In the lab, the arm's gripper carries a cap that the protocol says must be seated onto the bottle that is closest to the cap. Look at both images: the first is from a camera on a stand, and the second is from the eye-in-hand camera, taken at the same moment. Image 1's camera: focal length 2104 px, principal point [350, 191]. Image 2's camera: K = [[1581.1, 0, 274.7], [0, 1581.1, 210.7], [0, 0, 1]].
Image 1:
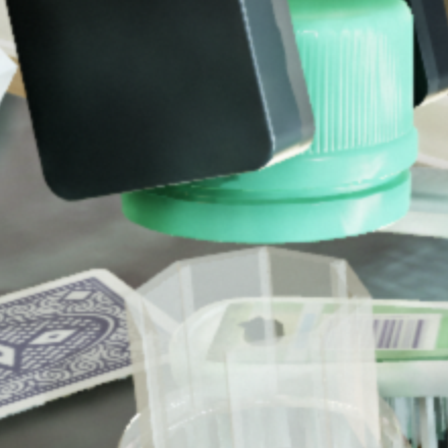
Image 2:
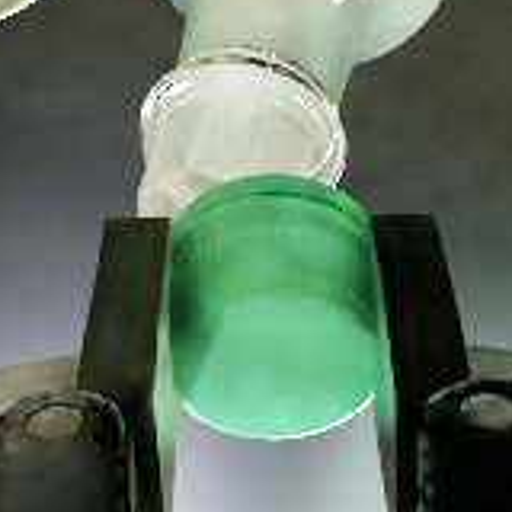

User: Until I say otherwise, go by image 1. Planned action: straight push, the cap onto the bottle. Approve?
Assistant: No. Tilt the cap's back end 4 deg left and 9 deg closer to the camera, pivoting on its leading end. Move the cap 2.3 mm left and 7.3 mm closer to the camera. Then push it straight on.
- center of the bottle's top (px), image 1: [246, 297]
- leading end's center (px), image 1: [265, 207]
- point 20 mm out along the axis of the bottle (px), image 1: [227, 73]
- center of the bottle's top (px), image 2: [218, 229]
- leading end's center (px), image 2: [272, 253]
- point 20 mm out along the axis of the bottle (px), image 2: [184, 350]
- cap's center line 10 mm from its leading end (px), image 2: [273, 314]
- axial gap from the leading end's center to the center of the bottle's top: 4.9 mm
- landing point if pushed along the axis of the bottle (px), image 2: [279, 225]
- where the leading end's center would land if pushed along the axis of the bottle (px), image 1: [270, 259]
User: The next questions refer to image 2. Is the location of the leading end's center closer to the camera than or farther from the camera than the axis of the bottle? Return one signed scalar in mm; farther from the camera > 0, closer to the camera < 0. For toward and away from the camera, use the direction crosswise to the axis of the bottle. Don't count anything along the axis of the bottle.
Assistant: -3.1
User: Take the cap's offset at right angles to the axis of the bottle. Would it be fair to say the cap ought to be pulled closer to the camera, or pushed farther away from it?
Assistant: pushed
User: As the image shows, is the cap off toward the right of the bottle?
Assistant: Yes
